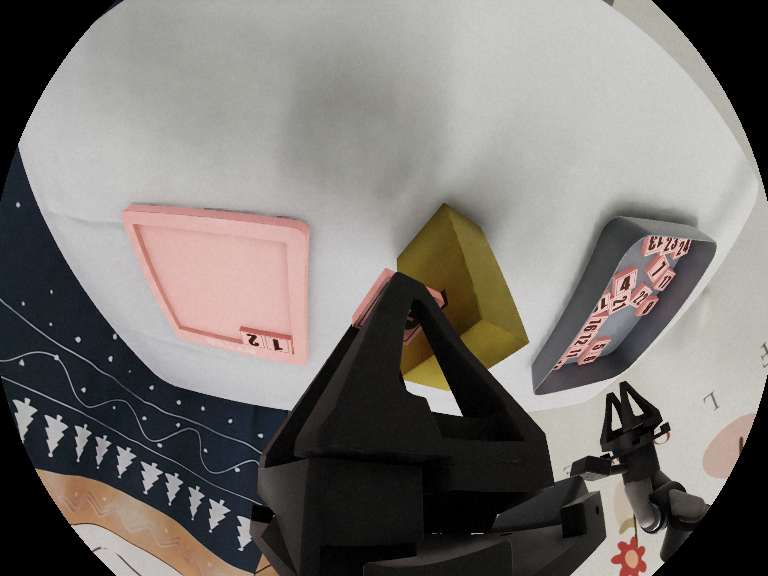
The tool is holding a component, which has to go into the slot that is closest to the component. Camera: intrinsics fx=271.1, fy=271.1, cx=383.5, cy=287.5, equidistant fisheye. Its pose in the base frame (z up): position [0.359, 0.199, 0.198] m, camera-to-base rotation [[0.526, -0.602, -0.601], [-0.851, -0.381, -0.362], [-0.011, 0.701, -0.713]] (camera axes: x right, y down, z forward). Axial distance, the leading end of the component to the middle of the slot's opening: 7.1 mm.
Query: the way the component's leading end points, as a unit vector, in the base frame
[0.00, -1.00, -0.03]

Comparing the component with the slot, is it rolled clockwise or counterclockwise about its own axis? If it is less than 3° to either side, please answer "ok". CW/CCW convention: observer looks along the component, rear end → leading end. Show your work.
Across its leading end, its midline runs from (405, 340) to (443, 297)
Matched to the slot, that would run from (405, 336) to (444, 302)
So it's rolled about 11° counterclockwise
=> counterclockwise

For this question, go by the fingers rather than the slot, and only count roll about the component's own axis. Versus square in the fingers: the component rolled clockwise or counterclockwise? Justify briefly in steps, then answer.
Across its leading end, its midline runs from (405, 340) to (443, 297)
Square in the fingers, that would run from (405, 336) to (444, 302)
So it's rolled about 11° counterclockwise
=> counterclockwise

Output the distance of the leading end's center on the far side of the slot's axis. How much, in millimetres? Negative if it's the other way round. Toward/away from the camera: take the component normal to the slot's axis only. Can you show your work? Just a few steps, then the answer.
Leading end at (423, 320), slot at (425, 315)
Gap along the axis ≈ 7.1 mm
Pushed straight in, it lands at (435, 325)
Its miss has a component of 13.3 px towards the camera
Scale that way ≈ 1.08 px/mm
Offset = 13.3 / 1.08 = 12.3 mm
=> -12.3

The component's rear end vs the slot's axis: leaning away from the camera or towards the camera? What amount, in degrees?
towards, 1°

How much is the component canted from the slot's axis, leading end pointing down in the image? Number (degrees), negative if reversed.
-1

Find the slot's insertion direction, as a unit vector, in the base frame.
[0.00, -1.00, 0.00]

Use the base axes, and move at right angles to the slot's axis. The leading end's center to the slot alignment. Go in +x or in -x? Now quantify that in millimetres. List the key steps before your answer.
Move down in the image ≈ -2.6 mm, along [-0.73, 0.00, 0.68]
Move away from the camera ≈ 12.3 mm, along [-0.68, 0.00, -0.73]
x: -2.6 × -0.73 + 12.3 × -0.68 = -6.5 mm
=> -x, 6.5 mm
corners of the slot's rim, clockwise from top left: (405, 324), (444, 288), (448, 304), (406, 340)
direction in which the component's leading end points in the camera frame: [0.85, 0.36, 0.38]
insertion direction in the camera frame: [0.85, 0.38, 0.36]
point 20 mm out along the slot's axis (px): (392, 301)
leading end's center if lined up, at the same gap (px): (414, 310)
